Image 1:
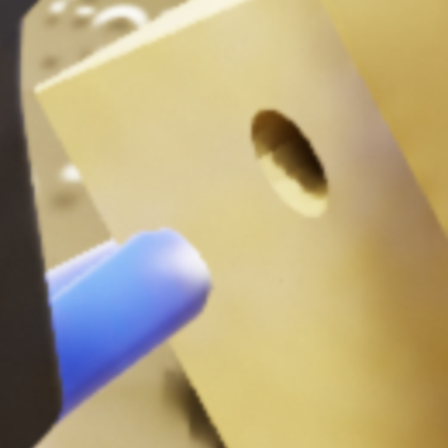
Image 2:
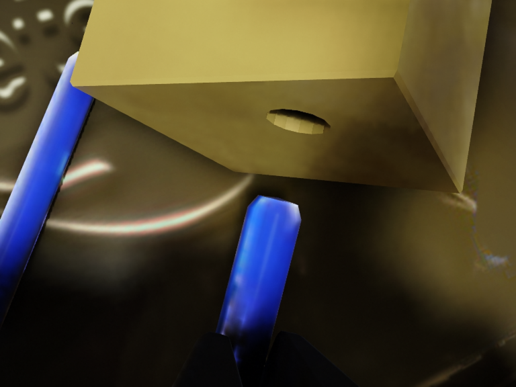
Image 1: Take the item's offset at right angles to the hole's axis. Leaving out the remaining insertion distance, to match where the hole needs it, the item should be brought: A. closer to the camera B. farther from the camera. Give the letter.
A

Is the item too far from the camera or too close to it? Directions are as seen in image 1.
Too far from the camera, by 1.9 mm.

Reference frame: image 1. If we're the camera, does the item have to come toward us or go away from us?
toward us

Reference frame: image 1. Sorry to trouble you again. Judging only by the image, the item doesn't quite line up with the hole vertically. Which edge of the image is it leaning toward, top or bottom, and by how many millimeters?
Bottom, 2.2 mm

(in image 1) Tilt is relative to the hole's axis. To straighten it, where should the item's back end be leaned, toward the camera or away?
It should be leaned toward the camera.

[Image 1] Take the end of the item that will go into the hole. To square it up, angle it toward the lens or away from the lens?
Away from the lens

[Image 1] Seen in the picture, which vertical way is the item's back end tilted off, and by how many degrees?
Down, 6°

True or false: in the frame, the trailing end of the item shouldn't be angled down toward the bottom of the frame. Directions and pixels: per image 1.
True
